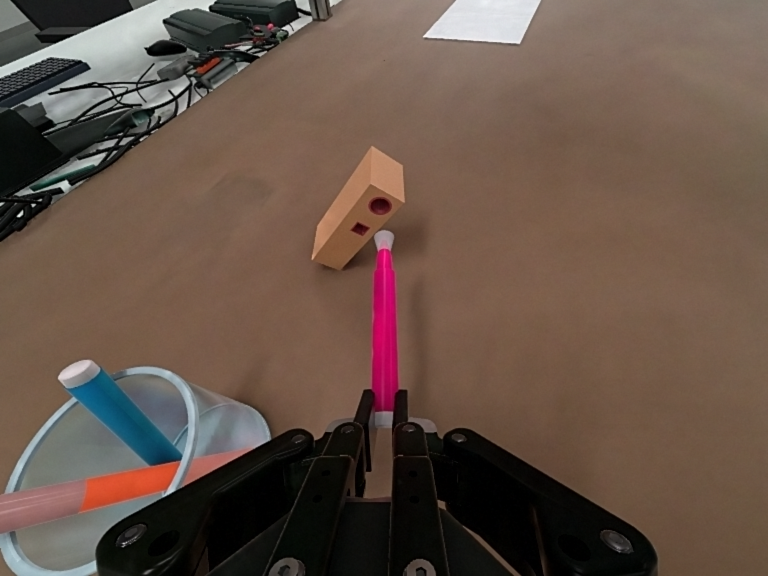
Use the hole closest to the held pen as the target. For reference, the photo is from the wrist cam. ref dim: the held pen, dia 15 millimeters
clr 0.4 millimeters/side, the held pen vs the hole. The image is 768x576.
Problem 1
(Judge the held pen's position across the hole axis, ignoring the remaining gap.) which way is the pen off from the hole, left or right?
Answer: right
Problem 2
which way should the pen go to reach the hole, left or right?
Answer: left
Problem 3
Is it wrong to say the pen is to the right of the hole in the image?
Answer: No
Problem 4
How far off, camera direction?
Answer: 2 mm too close to the camera.
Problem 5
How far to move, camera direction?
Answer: 2 mm away from the camera.
